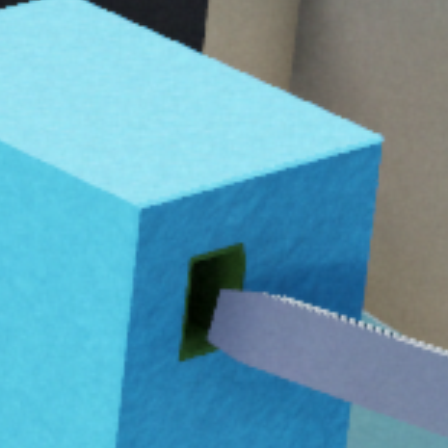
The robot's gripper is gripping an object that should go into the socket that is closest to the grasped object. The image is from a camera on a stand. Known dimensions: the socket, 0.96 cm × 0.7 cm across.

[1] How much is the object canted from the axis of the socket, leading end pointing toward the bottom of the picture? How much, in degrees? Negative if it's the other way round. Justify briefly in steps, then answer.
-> Leading end at (227, 317)
20 mm back along its center line: (381, 372)
If it were straight, that would be at (376, 389)
The difference has a component of 17.6 px toward the top of the picture
At about 10.62 px/mm, that's 17.6 / 10.62 = 1.7 mm
Its rear end leans asin(1.7 / 20) = 5° that way, so its leading end points toward the bottom of the picture
=> 5
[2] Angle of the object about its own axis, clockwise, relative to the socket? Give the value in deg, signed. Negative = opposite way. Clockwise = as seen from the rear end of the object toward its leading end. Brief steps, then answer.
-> Across its leading end, its midline runs from (219, 345) to (235, 288)
Matched to the socket, that would run from (225, 344) to (228, 289)
So it's rolled about 19° clockwise
=> 19
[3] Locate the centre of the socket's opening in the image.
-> (213, 301)
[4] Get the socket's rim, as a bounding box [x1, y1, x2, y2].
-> [182, 248, 244, 355]
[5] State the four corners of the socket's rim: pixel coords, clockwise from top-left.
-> (192, 262), (244, 248), (234, 339), (182, 355)
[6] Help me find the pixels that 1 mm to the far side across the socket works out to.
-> 6.5
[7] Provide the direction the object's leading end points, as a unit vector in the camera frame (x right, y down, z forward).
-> [-0.74, -0.29, 0.60]
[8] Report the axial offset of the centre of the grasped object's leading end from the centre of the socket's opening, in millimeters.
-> 2.5 mm
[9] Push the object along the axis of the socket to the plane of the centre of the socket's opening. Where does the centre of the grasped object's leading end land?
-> (208, 308)
